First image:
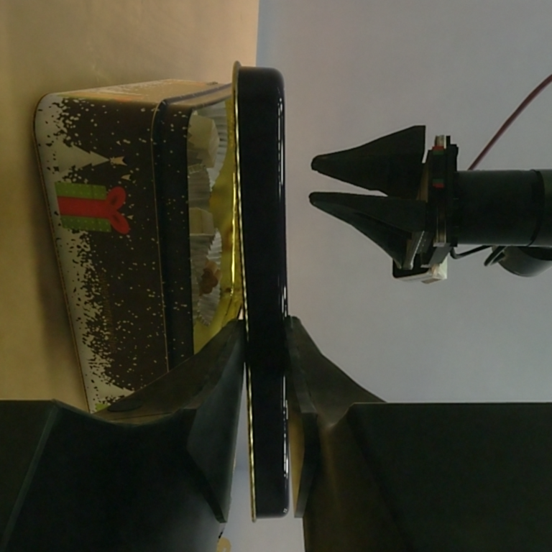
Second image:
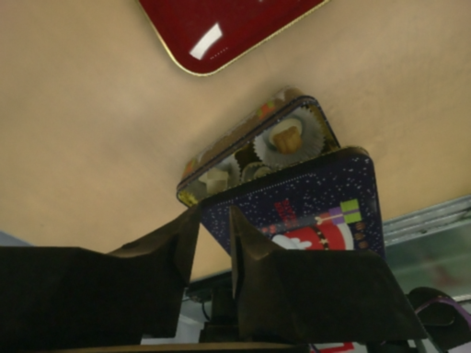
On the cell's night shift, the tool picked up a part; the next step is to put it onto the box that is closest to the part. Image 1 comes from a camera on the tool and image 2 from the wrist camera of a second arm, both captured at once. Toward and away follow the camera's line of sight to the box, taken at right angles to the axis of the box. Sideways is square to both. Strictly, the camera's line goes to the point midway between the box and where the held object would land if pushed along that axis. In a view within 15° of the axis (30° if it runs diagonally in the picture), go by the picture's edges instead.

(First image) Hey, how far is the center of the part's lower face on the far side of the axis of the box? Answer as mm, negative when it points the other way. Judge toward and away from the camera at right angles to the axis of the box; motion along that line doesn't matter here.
-32.9
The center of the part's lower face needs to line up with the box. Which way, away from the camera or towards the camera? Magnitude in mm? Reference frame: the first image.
away, 32.9 mm
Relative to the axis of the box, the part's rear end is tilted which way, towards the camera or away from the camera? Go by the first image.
away
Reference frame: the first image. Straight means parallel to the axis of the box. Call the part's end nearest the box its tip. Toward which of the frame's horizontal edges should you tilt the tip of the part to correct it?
Toward the top edge
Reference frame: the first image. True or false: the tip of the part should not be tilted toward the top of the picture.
False
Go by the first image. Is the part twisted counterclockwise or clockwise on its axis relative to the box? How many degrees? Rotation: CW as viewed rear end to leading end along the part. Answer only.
clockwise, 11 deg
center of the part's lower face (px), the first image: (251, 269)
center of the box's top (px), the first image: (228, 245)
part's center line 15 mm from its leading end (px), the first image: (279, 269)
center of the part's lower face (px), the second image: (292, 231)
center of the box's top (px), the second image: (276, 202)
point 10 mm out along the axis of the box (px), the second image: (277, 208)
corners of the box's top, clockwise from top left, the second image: (169, 195), (316, 91), (371, 208), (256, 256)
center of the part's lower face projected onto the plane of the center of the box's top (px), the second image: (288, 218)
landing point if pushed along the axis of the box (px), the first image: (216, 266)
